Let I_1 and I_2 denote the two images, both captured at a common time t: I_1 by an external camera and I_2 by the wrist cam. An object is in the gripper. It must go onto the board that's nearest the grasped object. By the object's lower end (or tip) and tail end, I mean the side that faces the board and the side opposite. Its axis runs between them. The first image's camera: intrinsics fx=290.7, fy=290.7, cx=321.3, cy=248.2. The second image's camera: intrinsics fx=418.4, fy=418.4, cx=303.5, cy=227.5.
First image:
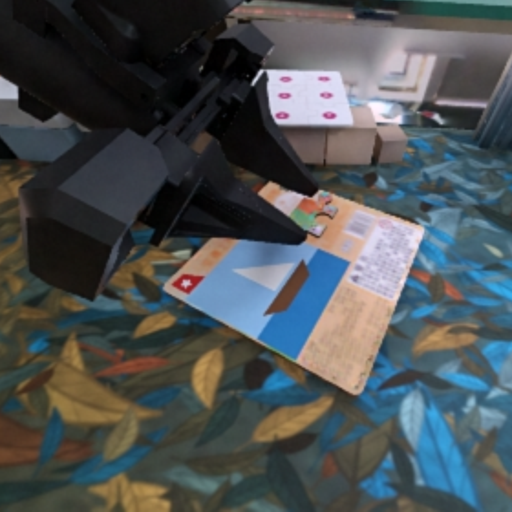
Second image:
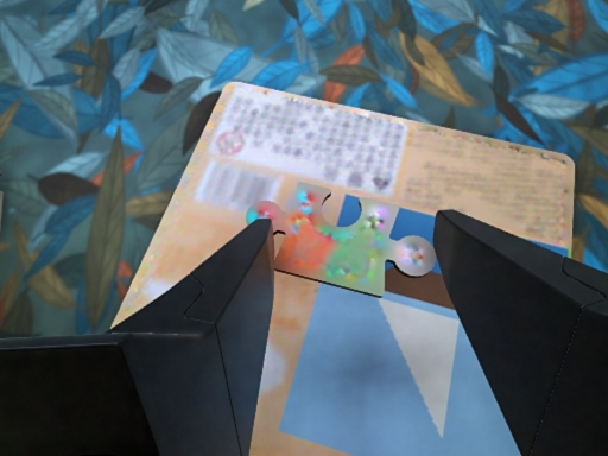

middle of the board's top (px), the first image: (307, 254)
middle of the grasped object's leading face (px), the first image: (311, 218)
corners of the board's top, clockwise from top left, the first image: (159, 288), (277, 174), (426, 227), (360, 398)
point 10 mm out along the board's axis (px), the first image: (307, 246)
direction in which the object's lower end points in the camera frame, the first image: [-0.01, 0.64, 0.77]
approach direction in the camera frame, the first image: [-0.04, 0.63, 0.77]
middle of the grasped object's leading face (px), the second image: (338, 239)
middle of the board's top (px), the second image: (350, 278)
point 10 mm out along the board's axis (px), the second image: (353, 269)
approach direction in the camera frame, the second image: [0.01, 0.40, 0.91]
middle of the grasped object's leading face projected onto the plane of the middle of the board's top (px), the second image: (332, 274)
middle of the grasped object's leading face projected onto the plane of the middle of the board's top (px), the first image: (310, 248)

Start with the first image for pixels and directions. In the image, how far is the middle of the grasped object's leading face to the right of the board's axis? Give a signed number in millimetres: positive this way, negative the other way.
+2.7

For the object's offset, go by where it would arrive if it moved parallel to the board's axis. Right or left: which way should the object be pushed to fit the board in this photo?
It should be pushed to the left.

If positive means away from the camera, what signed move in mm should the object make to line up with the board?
-6.0 mm

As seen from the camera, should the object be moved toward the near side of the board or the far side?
near

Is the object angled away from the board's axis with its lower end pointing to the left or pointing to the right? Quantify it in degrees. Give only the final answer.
right, 2°

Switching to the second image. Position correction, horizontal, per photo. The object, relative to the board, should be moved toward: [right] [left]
Right

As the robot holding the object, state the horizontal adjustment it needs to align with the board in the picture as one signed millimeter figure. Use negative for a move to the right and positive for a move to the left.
-6.5 mm
